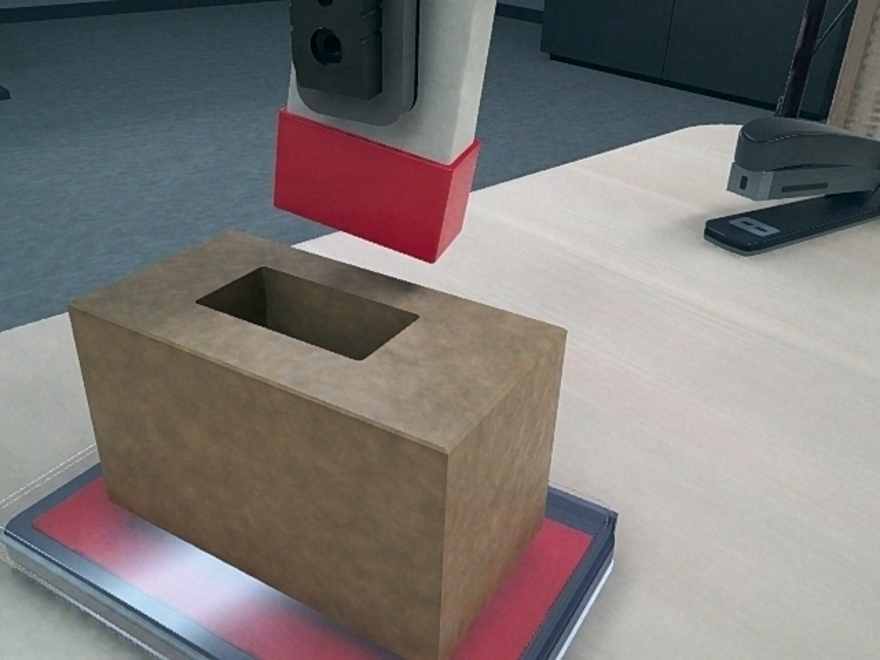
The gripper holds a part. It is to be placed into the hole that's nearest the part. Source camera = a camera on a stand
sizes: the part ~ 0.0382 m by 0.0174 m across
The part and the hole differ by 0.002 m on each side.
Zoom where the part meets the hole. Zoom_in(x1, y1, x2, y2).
zoom_in(10, 0, 550, 540)
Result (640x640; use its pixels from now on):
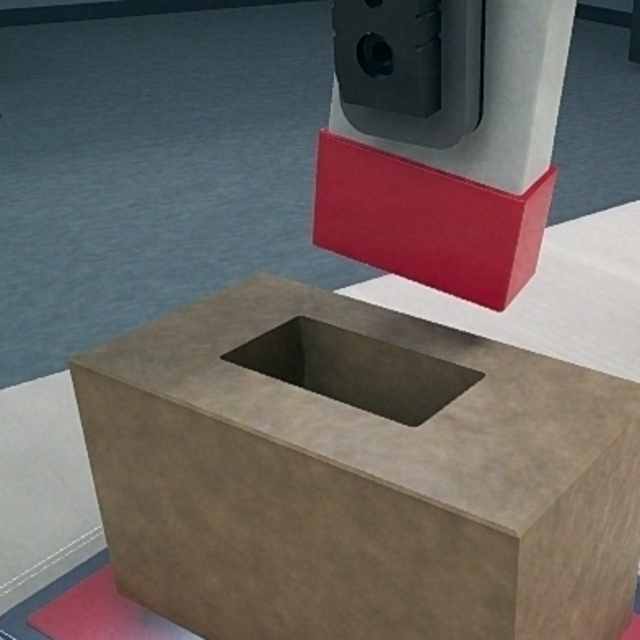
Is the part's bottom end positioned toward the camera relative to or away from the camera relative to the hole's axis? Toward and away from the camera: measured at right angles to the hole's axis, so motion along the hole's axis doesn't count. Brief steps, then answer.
Leading end at [425, 259], hole at [351, 366]
Gap along the axis ≈ 12.1 mm
Pushed straight in, it lands at [425, 318]
Its miss has a component of 45.9 px away from the camera
Scale that way ≈ 2.46 px/mm
Offset = 45.9 / 2.46 = 18.7 mm
Answer: away
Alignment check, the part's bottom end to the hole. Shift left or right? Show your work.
Leading end at [425, 259], hole at [351, 366]
Gap along the axis ≈ 12.1 mm
Pushed straight in, it lands at [425, 318]
Its miss has a component of 74.8 px right
Scale that way ≈ 5.54 px/mm
Offset = 74.8 / 5.54 = 13.5 mm
Answer: left
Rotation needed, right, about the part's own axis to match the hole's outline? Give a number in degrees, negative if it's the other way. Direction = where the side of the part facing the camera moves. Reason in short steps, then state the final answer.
Across its leading end, its midline runs from [334, 226] to [519, 293]
Matched to the hole, that would run from [343, 220] to [511, 300]
So it's rolled about 10° right
Answer: -10
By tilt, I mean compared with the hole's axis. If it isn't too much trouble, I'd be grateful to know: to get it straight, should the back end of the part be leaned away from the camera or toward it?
Away
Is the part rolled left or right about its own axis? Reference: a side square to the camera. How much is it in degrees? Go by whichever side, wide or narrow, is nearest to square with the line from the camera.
left, 22°
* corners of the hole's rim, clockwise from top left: [216, 357], [299, 314], [488, 374], [415, 428]
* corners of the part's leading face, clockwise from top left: [309, 244], [356, 209], [536, 273], [502, 314]
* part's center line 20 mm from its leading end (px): [438, 158]
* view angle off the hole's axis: 62°
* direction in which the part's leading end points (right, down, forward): [-0.17, 0.79, 0.59]
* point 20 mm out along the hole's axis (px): [346, 257]
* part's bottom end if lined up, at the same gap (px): [348, 302]
